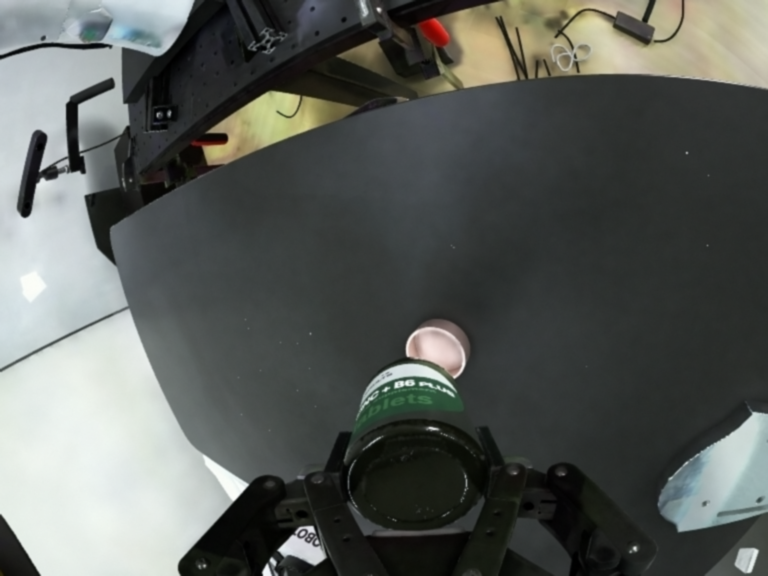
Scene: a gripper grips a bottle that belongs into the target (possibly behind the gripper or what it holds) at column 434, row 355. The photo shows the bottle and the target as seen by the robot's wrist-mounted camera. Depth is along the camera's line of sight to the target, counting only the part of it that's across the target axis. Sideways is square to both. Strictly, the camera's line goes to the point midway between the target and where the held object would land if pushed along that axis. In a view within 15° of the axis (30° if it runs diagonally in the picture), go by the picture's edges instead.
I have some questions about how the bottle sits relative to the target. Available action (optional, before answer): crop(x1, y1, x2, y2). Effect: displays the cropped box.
crop(230, 260, 510, 540)
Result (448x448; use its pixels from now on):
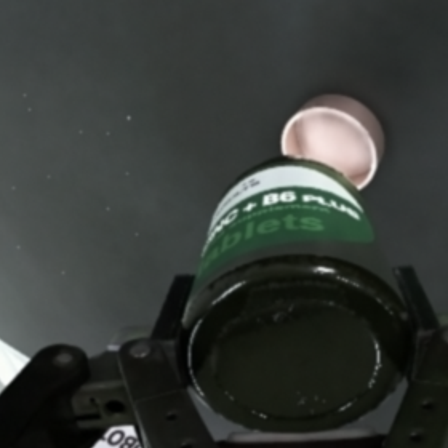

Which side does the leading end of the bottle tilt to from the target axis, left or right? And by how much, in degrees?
14 degrees left

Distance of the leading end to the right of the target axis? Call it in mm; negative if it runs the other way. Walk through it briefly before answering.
Leading end at [290, 204], target at [327, 153]
Gap along the axis ≈ 47.3 mm
Pushed straight in, it lands at [326, 153]
Its miss has a component of 1.0 px left
Scale that way ≈ 1.9 px/mm
Offset = 1.0 / 1.9 = 0.5 mm
Answer: -0.5

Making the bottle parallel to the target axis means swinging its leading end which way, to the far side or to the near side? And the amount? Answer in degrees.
25 degrees to the near side

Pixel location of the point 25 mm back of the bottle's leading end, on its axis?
[291, 227]

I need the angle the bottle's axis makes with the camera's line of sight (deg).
23

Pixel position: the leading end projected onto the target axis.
[291, 204]

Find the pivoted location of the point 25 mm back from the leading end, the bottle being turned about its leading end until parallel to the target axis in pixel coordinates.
[266, 237]

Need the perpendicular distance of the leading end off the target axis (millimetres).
0.5
